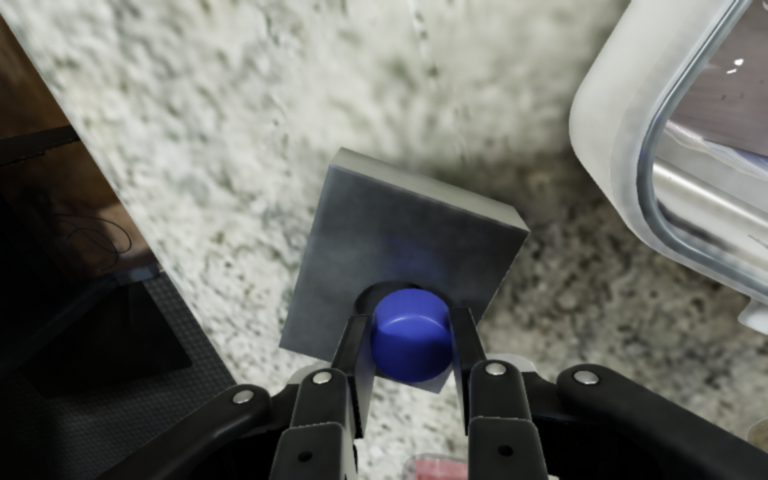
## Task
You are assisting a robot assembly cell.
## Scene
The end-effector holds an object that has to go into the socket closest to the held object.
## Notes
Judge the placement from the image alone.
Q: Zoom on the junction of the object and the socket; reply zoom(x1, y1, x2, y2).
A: zoom(300, 210, 510, 420)
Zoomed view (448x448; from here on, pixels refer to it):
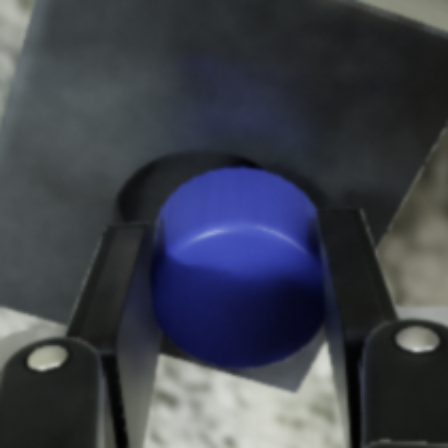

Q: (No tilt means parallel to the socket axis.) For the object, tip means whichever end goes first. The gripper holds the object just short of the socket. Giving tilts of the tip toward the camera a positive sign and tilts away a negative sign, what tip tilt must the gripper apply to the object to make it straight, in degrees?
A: +2°

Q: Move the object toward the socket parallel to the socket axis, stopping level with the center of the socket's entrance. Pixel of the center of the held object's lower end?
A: [238, 217]

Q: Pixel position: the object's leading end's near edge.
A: [240, 167]

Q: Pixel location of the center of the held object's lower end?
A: [238, 241]

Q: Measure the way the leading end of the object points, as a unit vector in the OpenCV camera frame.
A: [0.06, -0.40, 0.92]

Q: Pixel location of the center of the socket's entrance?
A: [203, 229]

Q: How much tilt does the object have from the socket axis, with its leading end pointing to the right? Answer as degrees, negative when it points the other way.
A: 0

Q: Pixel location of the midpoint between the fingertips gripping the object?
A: [238, 271]

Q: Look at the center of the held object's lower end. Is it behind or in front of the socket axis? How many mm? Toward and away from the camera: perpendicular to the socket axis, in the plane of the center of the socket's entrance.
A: 3.0 mm in front

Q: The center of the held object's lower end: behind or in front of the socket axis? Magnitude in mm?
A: 3.0 mm in front

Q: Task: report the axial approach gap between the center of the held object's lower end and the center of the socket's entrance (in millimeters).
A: 7.3

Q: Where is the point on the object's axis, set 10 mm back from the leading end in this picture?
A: [239, 276]

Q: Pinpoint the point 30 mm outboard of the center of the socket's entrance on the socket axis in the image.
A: [198, 345]

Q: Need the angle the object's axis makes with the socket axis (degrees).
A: 2
